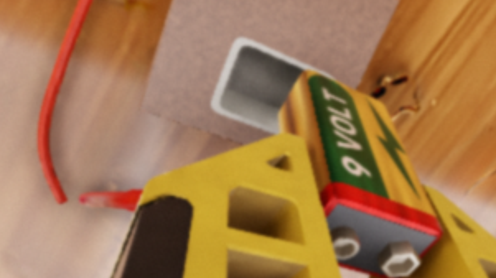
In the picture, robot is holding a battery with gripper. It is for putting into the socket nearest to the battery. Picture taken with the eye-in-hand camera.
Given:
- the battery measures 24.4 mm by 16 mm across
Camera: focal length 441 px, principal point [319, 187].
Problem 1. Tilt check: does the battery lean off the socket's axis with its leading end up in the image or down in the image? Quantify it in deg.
up, 13°

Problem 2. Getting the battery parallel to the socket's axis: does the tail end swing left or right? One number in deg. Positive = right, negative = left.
7

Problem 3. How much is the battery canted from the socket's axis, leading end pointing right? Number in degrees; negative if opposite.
7

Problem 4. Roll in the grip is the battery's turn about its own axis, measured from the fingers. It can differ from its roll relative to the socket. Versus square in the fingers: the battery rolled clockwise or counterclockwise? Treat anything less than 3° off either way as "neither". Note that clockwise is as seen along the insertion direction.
neither

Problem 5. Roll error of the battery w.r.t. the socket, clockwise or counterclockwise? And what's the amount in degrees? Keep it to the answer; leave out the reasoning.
clockwise, 1°

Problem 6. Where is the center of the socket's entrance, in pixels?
[274, 94]

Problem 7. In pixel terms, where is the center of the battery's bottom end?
[331, 110]

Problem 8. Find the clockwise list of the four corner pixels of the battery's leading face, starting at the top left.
[304, 64], [388, 104], [354, 150], [274, 117]

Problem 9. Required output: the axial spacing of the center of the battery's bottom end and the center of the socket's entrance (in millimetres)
24.4 mm

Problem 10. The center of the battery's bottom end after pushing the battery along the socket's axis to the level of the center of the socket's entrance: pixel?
[309, 86]
